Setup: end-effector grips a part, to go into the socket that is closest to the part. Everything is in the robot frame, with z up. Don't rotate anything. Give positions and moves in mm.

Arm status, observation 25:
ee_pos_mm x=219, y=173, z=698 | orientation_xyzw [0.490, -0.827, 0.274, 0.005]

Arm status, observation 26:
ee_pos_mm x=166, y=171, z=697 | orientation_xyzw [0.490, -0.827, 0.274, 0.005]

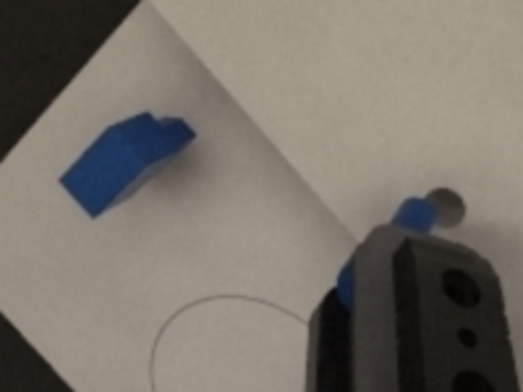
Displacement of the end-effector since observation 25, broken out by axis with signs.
x=-53, y=-2, z=-1
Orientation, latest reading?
[0.490, -0.827, 0.274, 0.005]
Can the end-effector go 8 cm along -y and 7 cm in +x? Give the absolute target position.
x=236, y=91, z=697
